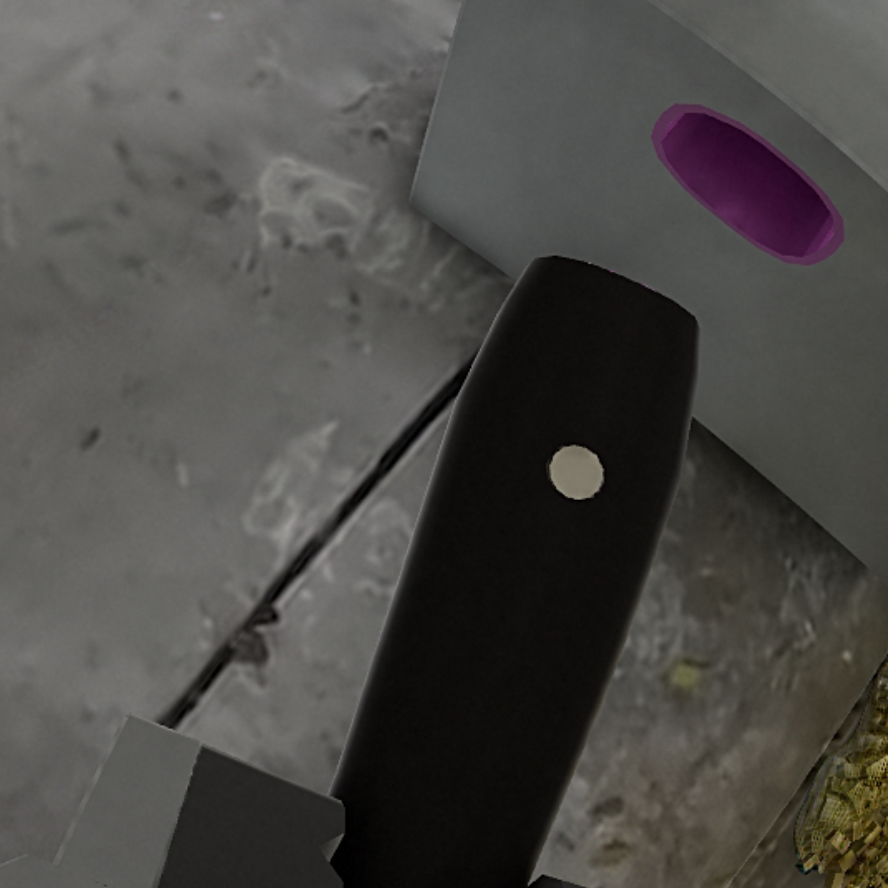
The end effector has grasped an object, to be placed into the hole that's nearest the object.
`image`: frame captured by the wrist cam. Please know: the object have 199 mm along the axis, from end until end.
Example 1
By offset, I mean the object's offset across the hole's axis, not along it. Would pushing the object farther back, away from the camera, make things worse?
No
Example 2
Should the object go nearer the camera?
No
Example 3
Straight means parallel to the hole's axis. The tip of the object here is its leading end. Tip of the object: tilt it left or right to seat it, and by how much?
Right by 13°
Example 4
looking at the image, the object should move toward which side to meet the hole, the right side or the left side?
the right side
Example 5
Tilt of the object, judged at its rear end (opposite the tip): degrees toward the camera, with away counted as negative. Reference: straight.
4°
